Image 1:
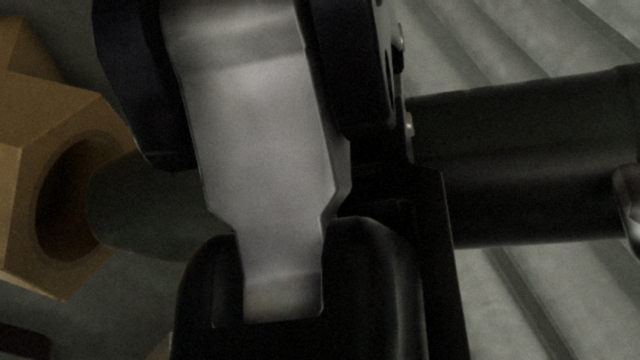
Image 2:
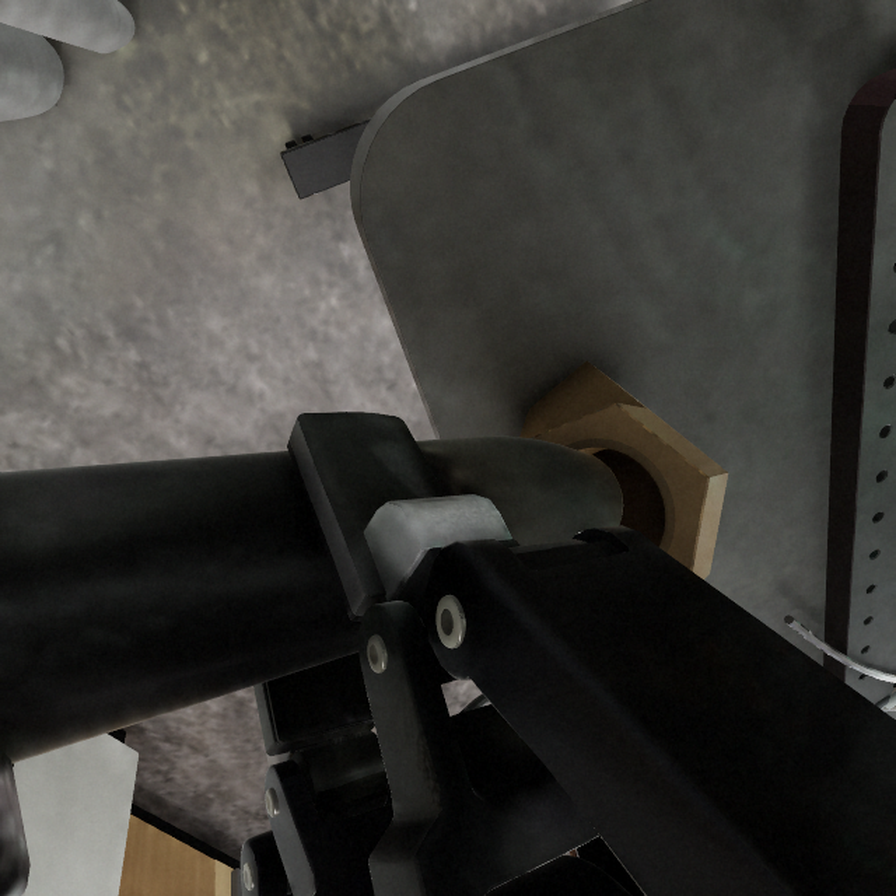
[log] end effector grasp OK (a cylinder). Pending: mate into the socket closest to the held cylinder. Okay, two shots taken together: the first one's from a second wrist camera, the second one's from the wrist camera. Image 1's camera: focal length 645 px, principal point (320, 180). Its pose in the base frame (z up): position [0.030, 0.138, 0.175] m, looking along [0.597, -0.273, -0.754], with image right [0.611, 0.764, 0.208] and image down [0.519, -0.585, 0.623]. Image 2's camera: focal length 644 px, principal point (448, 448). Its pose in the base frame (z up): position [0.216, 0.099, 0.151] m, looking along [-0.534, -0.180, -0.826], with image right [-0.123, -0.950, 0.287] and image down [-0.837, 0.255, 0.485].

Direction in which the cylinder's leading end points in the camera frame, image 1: [-0.96, 0.10, 0.27]
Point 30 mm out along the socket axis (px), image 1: (173, 228)
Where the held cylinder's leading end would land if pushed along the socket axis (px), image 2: (593, 498)
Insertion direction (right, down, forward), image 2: [0.52, 0.00, 0.86]
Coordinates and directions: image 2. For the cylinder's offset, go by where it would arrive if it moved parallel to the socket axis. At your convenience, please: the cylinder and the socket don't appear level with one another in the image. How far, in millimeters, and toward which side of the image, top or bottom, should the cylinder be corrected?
Toward the bottom, 4 mm
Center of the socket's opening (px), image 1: (83, 200)
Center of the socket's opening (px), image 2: (597, 514)
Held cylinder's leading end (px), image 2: (586, 499)
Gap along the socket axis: 6 mm
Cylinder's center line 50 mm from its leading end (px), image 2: (442, 528)
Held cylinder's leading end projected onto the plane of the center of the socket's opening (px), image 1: (92, 201)
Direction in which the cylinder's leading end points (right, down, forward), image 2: [0.77, -0.07, 0.64]
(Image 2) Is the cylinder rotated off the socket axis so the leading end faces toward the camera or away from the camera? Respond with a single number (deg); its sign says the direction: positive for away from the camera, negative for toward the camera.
-20
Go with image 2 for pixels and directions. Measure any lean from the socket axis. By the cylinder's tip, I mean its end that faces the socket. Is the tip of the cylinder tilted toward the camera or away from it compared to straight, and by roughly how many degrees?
Toward the camera, 20°
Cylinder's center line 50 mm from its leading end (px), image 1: (270, 189)
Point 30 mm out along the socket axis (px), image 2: (556, 525)
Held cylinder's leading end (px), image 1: (108, 205)
